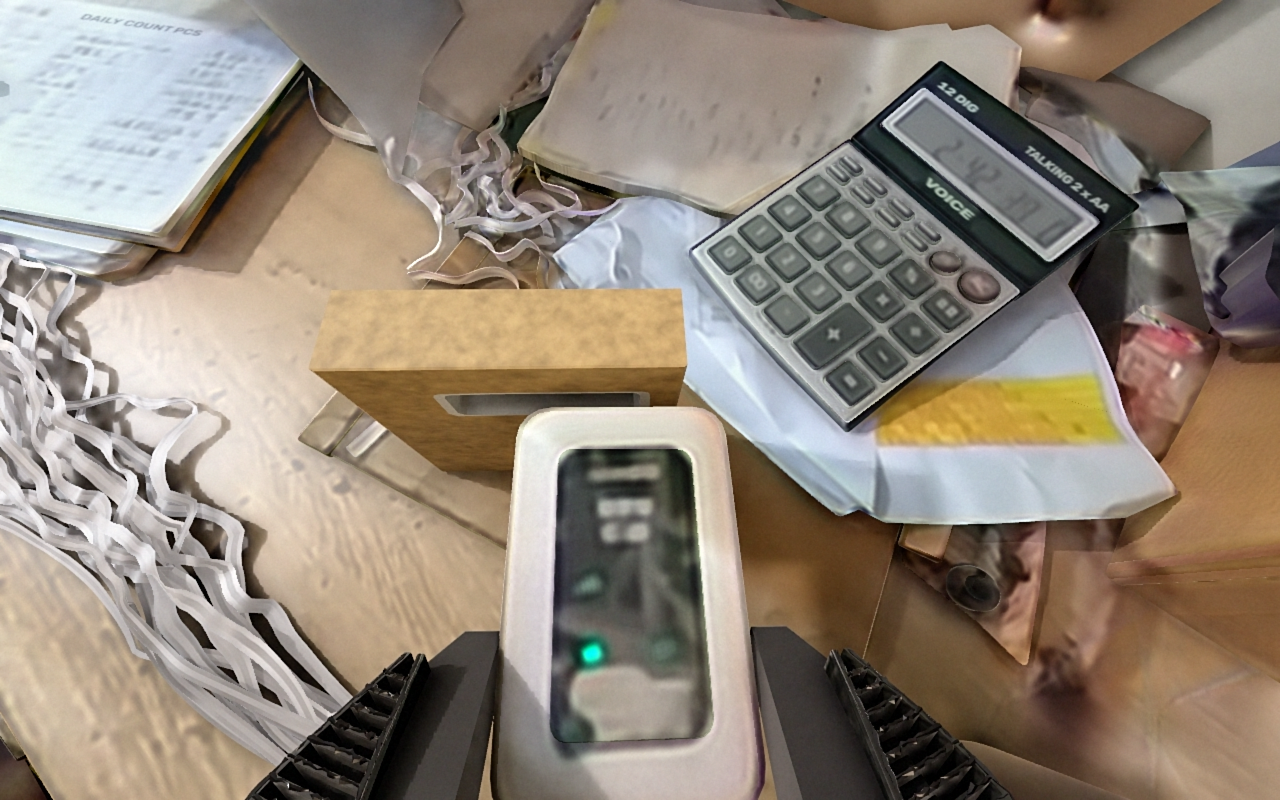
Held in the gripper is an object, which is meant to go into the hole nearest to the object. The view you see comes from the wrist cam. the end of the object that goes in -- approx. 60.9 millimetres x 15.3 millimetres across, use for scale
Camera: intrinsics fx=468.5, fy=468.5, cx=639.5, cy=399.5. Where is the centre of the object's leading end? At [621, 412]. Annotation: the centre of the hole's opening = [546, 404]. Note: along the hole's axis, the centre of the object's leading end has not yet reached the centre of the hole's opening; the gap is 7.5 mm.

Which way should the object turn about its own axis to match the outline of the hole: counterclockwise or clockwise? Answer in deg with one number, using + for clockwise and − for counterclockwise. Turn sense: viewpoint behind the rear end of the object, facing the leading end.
0

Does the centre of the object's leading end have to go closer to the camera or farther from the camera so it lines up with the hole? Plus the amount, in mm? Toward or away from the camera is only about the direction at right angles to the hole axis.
Farther, 12.3 mm

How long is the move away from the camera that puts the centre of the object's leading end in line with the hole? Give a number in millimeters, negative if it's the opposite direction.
12.3

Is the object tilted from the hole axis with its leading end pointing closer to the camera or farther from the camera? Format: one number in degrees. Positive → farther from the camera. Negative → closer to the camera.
-2

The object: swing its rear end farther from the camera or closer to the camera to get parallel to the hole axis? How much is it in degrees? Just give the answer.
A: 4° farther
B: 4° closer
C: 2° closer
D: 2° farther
C

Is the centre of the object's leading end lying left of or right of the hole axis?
Right

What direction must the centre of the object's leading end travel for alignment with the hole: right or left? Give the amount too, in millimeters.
Left, 23.7 mm

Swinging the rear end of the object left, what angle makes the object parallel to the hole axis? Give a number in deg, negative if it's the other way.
0

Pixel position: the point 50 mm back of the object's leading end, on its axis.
[624, 587]

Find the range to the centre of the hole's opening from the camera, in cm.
15.8 cm

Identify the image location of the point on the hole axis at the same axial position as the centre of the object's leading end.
[545, 425]

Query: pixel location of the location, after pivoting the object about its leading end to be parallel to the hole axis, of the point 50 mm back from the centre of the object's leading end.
[624, 587]

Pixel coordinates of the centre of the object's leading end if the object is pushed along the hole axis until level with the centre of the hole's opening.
[621, 389]
